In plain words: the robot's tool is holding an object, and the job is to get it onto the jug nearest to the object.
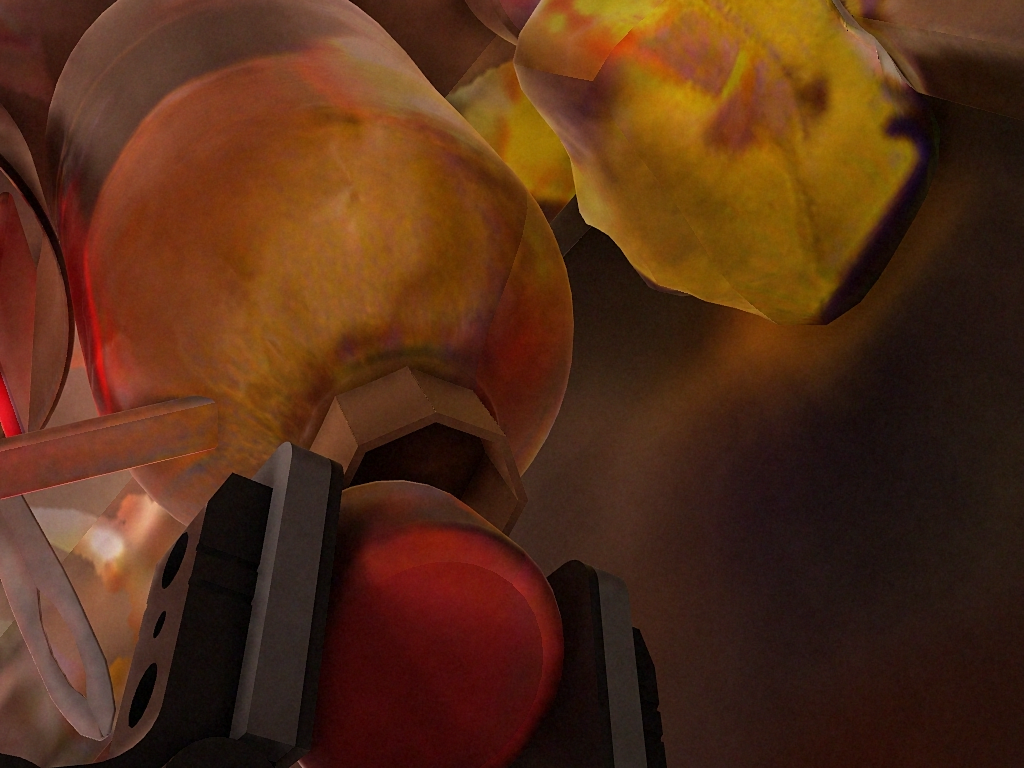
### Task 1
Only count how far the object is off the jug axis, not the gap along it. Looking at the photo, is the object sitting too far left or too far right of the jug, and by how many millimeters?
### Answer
Too far left, 11.8 mm
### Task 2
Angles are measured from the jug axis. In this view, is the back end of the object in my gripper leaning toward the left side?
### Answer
No
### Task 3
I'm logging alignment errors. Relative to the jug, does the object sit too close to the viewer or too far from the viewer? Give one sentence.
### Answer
It sits too far from the viewer.
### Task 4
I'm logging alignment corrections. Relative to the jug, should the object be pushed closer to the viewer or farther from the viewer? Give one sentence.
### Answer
It should be pushed closer to the viewer.
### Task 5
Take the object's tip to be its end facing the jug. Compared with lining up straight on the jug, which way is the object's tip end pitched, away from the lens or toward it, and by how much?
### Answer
Away from the lens, 10°
